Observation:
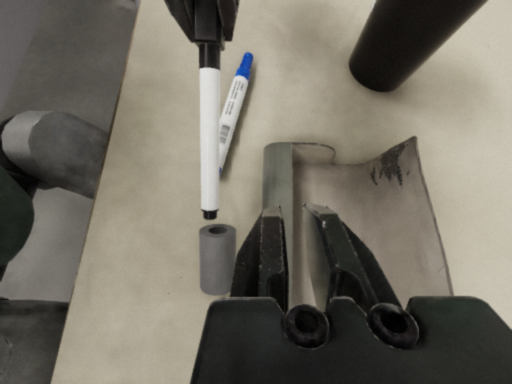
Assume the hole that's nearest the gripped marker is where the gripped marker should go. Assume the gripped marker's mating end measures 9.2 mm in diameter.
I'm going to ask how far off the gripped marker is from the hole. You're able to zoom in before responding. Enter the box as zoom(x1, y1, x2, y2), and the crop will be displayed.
zoom(150, 160, 250, 260)
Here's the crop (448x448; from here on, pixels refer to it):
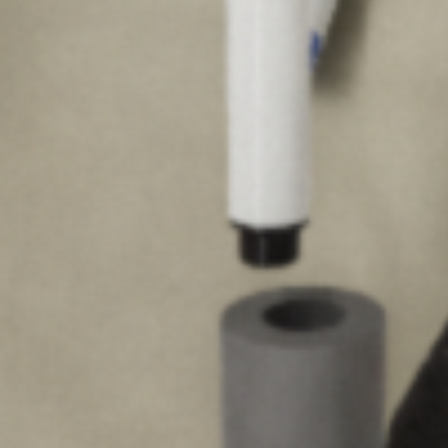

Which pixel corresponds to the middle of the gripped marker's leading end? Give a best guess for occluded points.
(269, 258)

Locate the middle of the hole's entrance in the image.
(304, 314)

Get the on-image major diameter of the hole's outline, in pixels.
85 px

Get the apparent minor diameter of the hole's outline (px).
32 px

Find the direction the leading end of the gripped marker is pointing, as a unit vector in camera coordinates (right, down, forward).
[-0.04, 0.97, 0.23]

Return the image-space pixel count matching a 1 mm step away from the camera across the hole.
3.3

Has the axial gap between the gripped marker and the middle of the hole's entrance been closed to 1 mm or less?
no

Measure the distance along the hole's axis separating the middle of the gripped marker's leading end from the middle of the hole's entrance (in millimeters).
6 mm

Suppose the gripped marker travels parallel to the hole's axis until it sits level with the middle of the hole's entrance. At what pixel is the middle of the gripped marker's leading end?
(269, 305)

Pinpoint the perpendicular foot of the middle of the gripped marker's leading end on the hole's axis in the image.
(304, 266)

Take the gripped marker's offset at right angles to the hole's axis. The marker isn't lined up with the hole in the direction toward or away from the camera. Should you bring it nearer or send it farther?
Nearer

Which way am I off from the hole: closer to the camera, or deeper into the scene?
Deeper into the scene.

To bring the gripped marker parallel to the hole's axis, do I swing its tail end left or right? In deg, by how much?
left, 0.2 degrees
